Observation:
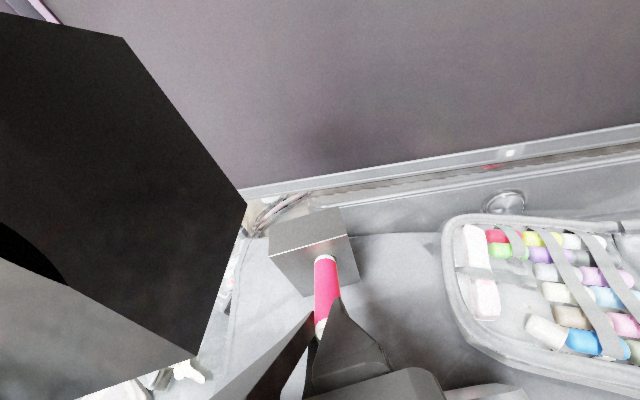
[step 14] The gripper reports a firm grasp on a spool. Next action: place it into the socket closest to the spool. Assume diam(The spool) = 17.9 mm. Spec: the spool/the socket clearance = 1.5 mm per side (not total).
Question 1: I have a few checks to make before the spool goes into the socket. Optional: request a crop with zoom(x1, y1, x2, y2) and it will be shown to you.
zoom(250, 220, 370, 340)
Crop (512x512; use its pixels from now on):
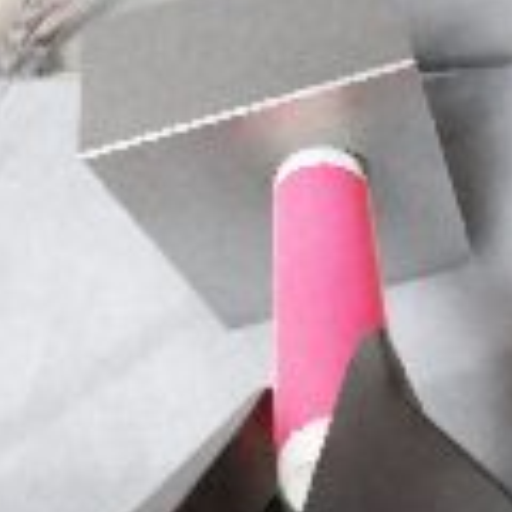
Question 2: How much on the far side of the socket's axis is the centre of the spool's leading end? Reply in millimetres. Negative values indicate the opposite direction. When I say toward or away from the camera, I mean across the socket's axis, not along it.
-8.4
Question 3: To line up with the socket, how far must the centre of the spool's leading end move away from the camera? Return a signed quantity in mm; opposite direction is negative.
8.4
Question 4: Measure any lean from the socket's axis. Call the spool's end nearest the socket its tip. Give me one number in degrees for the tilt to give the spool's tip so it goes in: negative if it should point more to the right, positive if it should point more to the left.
+4°
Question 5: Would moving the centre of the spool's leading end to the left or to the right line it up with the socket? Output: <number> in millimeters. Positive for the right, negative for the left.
0.3
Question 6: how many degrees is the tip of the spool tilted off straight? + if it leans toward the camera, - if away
-17°
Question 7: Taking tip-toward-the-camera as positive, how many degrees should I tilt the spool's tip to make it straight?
17 degrees
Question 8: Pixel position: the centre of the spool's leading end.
(319, 180)
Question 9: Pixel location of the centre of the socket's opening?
(321, 179)
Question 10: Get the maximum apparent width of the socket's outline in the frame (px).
104
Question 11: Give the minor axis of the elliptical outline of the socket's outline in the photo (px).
55
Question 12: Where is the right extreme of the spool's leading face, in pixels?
(364, 174)
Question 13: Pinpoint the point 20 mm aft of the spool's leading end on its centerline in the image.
(326, 264)
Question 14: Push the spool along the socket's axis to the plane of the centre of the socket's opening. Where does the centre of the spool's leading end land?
(315, 157)
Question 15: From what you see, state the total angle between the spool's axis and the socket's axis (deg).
17
